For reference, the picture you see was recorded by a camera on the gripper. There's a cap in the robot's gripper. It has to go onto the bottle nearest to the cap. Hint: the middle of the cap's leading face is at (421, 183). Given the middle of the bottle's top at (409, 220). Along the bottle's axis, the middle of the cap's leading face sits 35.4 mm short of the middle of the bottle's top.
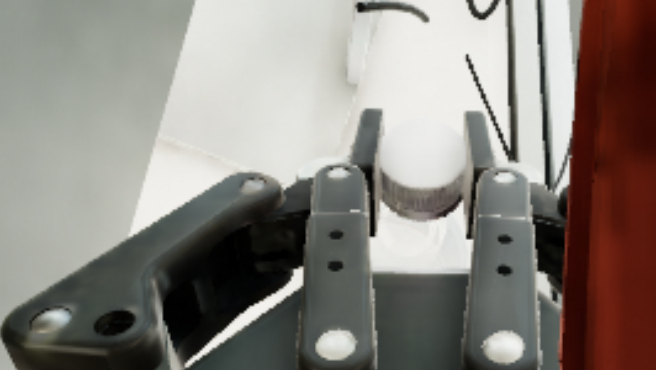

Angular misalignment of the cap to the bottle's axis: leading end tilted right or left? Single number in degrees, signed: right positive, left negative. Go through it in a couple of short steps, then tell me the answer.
Leading end at (421, 183)
10 mm back along its center line: (422, 164)
If it were straight, that would be at (426, 171)
The difference has a component of 5.5 px left
At about 3.46 px/mm, that's 5.5 / 3.46 = 1.6 mm
Its top leans asin(1.6 / 10) = 9° that way, so its leading end points right
=> +9

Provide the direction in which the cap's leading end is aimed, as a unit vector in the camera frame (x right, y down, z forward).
[-0.06, 0.52, 0.85]

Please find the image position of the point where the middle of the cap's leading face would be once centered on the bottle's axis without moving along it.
(421, 184)

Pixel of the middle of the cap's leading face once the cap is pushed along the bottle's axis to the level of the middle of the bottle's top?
(409, 219)
